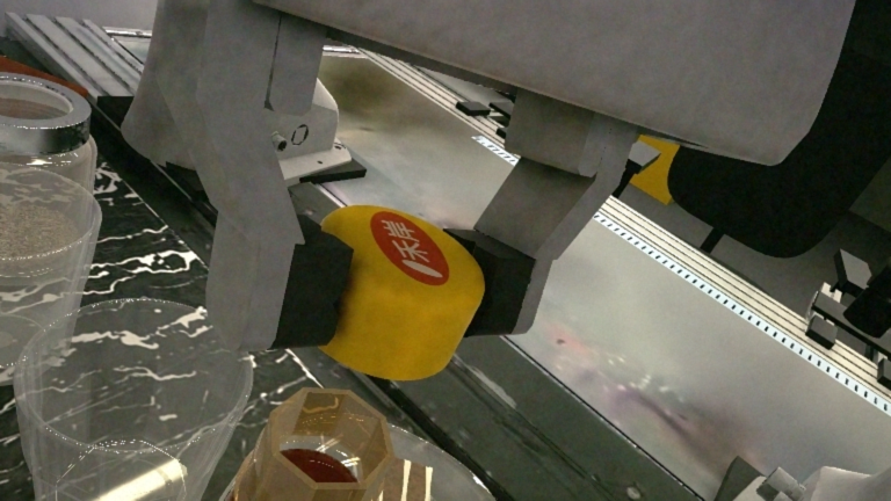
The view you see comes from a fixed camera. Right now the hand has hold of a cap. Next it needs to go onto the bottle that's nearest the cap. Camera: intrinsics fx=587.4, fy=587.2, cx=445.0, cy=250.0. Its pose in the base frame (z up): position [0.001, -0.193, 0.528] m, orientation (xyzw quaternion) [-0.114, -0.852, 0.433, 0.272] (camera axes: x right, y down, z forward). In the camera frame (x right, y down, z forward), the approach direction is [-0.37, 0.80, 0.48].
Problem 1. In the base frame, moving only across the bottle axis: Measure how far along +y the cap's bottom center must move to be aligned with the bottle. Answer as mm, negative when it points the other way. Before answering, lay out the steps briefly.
Move right ≈ 1.0 mm, along [-0.81, 0.59, 0.00]
Move to the far side ≈ -6.2 mm, along [-0.59, -0.81, 0.00]
y: 1.0 × 0.59 + -6.2 × -0.81 = 5.6 mm
So: +5.6
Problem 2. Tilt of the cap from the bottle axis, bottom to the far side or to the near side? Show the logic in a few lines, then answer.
If it were straight, the cap would be seen about 52° from end-on
It's seen about 57° from end-on
Its top leans 57 - 52 = 5° to the far side, so its bottom points to the near side
So: Near side
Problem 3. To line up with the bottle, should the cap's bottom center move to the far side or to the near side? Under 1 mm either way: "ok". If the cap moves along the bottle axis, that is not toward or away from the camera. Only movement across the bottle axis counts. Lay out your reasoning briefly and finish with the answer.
Bottom at [375, 321], bottle at [333, 434]
Gap along the axis ≈ 24.6 mm
Pushed straight on, it lands at [338, 410]
Its miss has a component of 24.3 px to the far side
Scale that way ≈ 3.89 px/mm
Offset = 24.3 / 3.89 = 6.2 mm
So: Near side
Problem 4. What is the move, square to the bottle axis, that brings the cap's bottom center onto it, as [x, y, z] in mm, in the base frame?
[2.9, 5.6, 0.0]
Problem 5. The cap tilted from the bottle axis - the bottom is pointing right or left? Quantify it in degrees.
1° left
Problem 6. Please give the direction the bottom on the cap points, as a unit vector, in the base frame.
[0.06, 0.04, -1.00]
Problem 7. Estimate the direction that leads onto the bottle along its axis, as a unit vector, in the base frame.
[0.00, 0.00, -1.00]
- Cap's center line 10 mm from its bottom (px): [394, 278]
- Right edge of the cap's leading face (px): [451, 354]
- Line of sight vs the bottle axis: 42°
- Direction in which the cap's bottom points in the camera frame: [-0.39, 0.82, 0.41]
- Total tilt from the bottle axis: 4°
